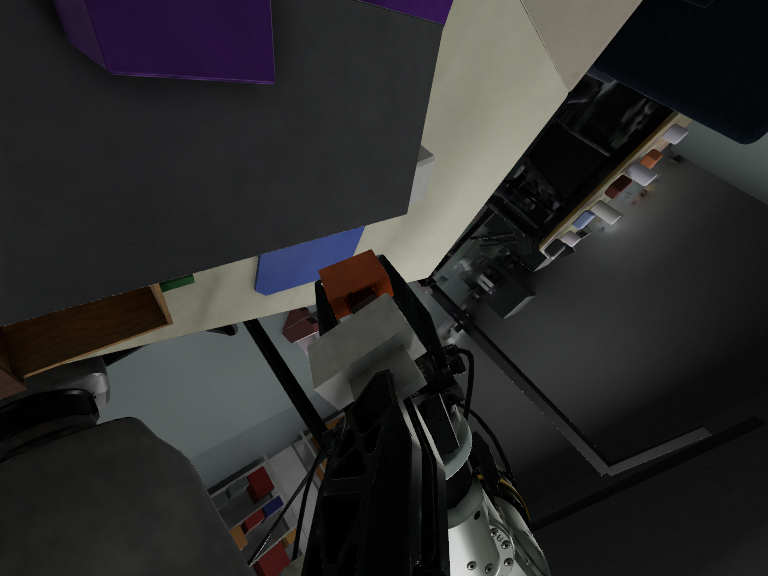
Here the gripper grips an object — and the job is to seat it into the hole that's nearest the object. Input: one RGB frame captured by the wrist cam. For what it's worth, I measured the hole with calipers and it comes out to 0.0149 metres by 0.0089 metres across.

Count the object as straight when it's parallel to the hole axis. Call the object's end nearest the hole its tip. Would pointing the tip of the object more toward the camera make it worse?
No
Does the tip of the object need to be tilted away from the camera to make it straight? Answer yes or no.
no
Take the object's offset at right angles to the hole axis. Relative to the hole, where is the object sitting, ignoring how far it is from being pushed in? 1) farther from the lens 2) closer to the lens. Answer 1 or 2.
1
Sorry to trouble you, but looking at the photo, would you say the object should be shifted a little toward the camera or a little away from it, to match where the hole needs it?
toward
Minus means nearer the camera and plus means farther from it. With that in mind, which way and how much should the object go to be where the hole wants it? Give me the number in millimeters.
-2.3 mm
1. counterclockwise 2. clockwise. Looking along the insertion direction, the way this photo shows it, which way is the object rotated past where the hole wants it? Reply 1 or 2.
1
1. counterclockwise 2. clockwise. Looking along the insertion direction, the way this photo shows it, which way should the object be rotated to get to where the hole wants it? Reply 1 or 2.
2
